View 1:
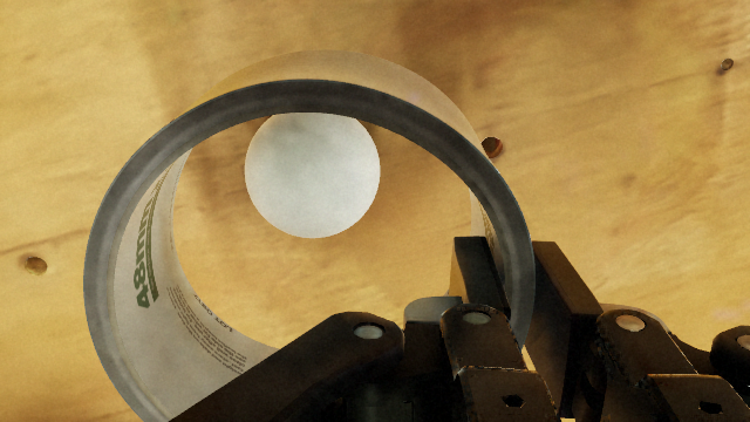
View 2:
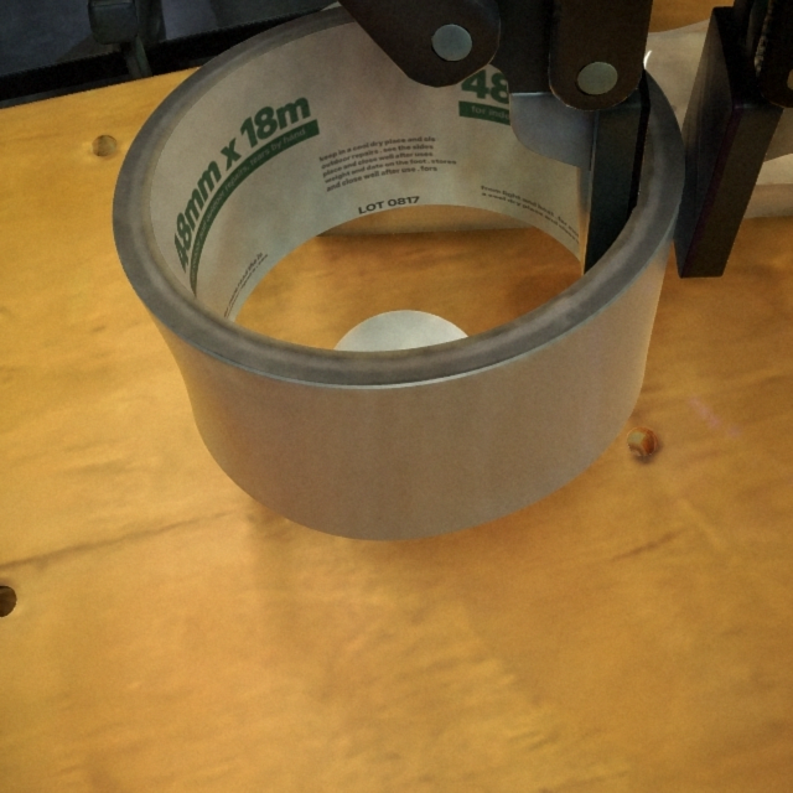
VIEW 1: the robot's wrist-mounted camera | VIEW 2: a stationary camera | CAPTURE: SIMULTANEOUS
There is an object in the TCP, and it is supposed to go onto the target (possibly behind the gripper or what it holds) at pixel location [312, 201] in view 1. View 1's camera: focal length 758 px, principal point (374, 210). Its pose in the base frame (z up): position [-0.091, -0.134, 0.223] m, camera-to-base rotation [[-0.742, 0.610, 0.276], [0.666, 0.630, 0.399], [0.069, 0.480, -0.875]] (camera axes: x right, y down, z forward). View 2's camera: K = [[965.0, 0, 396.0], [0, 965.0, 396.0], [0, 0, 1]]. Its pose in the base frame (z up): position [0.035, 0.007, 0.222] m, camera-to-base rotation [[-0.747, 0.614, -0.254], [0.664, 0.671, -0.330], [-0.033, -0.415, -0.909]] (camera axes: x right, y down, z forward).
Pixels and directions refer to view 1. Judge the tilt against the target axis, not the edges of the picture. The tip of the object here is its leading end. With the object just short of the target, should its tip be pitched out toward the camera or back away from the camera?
Out toward the camera
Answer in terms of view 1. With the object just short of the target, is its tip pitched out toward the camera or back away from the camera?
Back away from the camera
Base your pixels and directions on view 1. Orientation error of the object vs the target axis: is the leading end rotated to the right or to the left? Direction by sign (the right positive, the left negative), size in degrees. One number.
4
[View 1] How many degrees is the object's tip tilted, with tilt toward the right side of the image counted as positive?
4°
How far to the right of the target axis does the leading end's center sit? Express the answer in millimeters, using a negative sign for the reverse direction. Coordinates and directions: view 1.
2.0
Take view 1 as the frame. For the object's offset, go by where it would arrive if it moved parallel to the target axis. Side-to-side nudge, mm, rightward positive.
-2.0 mm
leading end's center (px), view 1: (320, 220)
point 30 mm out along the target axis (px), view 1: (312, 260)
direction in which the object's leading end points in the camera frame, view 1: [0.00, -0.31, 0.95]
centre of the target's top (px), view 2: (403, 359)
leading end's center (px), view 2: (412, 338)
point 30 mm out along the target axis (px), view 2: (399, 285)
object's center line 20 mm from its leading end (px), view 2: (403, 272)
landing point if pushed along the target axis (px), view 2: (413, 361)
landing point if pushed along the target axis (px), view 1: (320, 202)
